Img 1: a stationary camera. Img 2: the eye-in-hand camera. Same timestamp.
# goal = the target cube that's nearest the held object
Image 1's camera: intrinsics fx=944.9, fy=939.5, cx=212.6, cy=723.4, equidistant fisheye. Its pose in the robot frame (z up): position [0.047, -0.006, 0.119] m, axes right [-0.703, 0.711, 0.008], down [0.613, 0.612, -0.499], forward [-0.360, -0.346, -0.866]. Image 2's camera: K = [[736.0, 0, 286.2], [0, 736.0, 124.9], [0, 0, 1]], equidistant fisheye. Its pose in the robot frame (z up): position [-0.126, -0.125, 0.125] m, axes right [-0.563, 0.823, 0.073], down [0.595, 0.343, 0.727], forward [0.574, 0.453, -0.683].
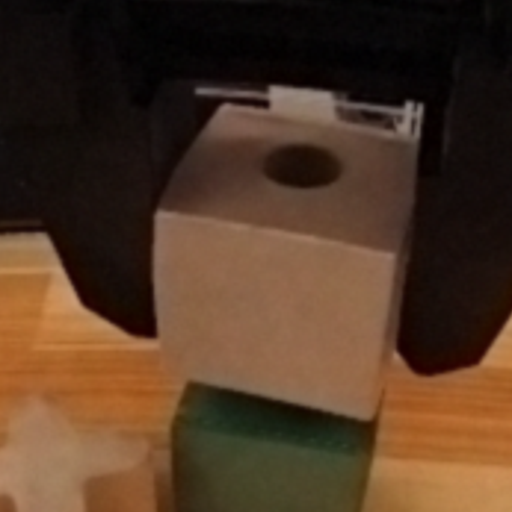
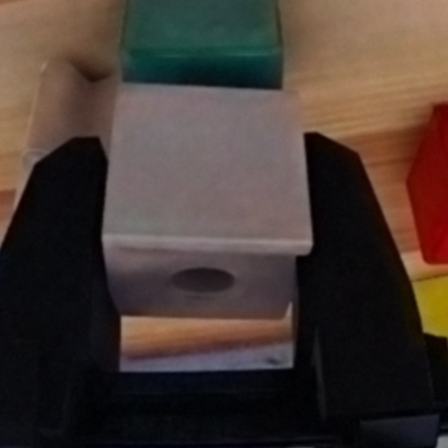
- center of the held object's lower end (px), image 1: (292, 333)
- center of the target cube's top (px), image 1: (287, 373)
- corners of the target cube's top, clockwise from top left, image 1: (214, 307), (391, 335), (372, 454), (169, 420)
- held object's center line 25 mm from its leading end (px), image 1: (298, 194)
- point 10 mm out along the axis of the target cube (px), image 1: (291, 320)
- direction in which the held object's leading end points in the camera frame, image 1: [0.03, 0.41, 0.91]
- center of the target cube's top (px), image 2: (203, 111)
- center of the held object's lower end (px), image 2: (203, 136)
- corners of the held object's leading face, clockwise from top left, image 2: (116, 79), (301, 88), (276, 183), (121, 177)
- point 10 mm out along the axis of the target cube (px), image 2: (203, 152)
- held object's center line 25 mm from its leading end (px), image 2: (202, 263)
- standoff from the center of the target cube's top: 7.1 mm
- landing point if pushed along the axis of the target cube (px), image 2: (204, 108)
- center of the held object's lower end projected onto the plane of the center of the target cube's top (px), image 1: (289, 370)

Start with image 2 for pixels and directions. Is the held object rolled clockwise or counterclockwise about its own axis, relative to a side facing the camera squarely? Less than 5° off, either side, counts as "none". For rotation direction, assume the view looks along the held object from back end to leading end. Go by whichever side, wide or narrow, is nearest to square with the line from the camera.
none

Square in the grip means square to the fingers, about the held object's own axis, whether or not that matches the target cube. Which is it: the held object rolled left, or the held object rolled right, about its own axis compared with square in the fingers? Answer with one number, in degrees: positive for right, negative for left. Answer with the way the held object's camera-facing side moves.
+7.4

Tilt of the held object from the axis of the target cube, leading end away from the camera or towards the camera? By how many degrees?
towards, 6.3°

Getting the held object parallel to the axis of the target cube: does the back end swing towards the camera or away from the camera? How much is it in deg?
towards, 6.3°

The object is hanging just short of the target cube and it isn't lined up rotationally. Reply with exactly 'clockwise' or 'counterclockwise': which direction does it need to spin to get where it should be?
counterclockwise

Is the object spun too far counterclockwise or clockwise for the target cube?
Clockwise
